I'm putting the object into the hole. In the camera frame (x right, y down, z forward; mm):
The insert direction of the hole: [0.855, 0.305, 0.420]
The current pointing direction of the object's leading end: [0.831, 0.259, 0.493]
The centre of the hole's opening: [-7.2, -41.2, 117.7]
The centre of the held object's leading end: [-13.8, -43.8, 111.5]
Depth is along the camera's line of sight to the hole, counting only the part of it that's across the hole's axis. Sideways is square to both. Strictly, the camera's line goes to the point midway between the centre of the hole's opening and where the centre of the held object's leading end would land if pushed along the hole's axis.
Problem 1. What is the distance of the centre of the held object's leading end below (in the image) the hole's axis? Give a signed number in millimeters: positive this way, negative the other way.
-1.1
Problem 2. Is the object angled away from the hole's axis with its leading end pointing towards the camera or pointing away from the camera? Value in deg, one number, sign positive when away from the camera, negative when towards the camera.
5
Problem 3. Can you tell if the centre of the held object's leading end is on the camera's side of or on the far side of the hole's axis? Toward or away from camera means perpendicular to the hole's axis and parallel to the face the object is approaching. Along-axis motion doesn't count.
camera's side
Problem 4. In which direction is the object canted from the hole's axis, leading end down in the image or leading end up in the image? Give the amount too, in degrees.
0°
